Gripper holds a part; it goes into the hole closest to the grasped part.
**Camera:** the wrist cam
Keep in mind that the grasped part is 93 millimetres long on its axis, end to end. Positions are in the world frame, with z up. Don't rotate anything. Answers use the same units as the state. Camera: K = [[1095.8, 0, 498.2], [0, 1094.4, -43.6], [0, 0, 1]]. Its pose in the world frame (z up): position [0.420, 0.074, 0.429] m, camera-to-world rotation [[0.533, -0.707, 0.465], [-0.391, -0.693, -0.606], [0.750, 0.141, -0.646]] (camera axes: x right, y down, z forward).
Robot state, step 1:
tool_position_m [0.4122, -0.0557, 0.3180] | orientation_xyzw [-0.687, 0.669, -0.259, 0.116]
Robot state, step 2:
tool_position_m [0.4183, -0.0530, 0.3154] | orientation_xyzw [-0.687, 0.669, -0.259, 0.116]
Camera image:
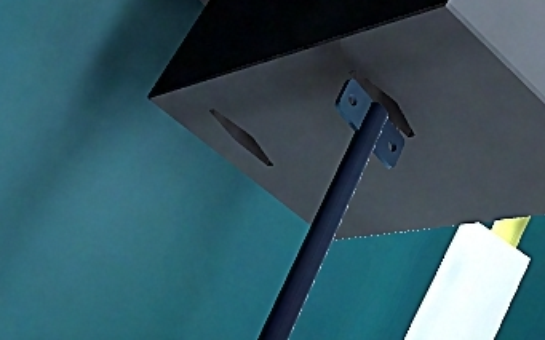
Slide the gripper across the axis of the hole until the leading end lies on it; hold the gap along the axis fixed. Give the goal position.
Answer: [0.4171, -0.0587, 0.3111]
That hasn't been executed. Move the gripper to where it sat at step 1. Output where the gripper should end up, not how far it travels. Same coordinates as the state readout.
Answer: [0.4122, -0.0557, 0.3180]
